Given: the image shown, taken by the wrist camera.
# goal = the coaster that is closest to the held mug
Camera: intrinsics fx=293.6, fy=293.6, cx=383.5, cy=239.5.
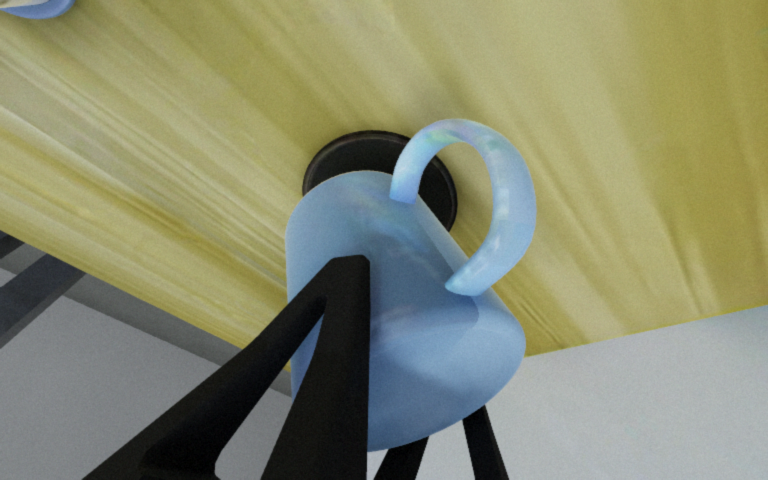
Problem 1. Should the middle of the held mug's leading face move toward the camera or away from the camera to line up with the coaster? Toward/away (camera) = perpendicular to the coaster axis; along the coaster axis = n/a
away

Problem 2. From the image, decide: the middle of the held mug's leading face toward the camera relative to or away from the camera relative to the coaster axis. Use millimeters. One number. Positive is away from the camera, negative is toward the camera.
-13

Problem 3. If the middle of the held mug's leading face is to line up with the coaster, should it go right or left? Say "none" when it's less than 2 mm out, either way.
right

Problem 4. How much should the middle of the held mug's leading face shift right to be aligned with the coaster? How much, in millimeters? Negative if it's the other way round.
6

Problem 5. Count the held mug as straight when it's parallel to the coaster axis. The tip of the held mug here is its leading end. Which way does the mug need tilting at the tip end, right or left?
Right

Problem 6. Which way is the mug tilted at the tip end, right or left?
Left

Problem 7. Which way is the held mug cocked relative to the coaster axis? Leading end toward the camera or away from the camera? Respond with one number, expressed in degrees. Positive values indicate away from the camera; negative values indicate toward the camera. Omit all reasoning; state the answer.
12

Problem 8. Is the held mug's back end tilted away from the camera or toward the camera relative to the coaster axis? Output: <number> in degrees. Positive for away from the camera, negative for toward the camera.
-12
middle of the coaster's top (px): (377, 209)
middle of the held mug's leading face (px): (359, 237)
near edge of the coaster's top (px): (398, 136)
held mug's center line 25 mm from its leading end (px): (370, 265)
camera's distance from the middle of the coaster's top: 21.0 cm
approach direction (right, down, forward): [0.13, -0.68, 0.72]
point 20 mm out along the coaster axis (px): (373, 227)
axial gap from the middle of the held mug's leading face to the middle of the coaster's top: 46 mm
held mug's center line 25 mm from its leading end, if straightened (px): (350, 270)
